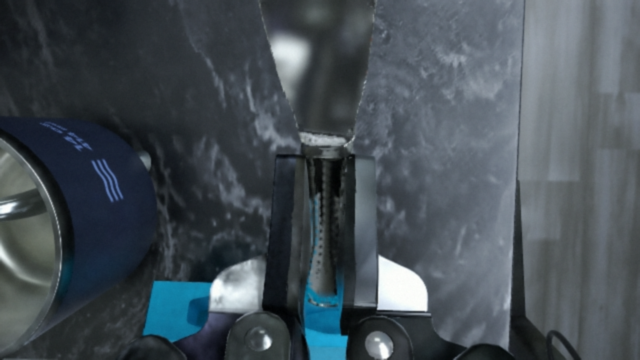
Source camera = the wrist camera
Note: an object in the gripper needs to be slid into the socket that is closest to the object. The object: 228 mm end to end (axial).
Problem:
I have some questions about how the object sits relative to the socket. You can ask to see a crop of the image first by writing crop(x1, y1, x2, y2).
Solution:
crop(270, 210, 420, 360)
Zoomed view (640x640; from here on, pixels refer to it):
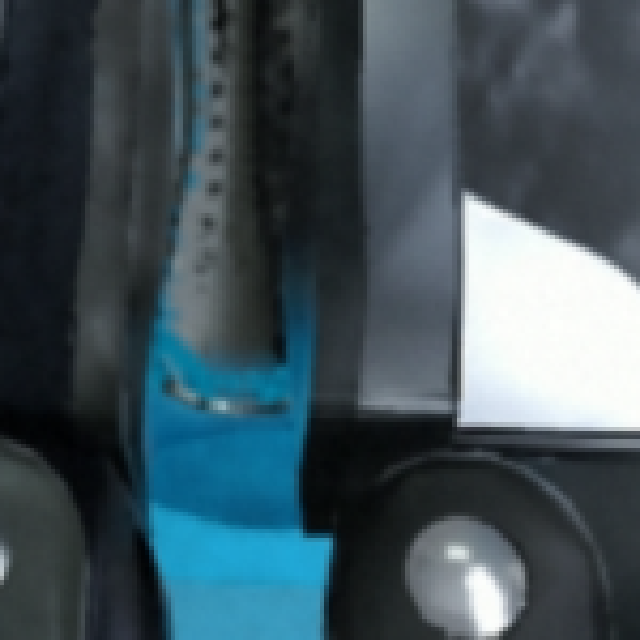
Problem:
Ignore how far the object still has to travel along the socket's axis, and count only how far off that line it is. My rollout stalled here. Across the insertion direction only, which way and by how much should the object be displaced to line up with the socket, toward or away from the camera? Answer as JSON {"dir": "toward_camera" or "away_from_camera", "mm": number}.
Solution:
{"dir": "toward_camera", "mm": 2}
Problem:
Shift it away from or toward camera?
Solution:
Toward
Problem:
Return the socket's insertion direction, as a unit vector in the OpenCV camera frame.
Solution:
[0.02, 0.50, 0.87]
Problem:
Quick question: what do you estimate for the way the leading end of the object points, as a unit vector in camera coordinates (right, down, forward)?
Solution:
[0.01, 0.51, 0.86]
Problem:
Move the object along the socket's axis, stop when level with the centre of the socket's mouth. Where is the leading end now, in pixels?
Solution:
[245, 438]
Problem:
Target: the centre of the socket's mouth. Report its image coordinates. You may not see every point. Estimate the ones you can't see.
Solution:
[271, 453]
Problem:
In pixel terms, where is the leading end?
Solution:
[243, 382]
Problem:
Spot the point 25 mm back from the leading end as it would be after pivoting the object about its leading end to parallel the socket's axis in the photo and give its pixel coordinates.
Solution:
[241, 290]
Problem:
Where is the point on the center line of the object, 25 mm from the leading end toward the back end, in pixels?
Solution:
[243, 288]
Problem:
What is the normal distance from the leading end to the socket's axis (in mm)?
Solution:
3 mm
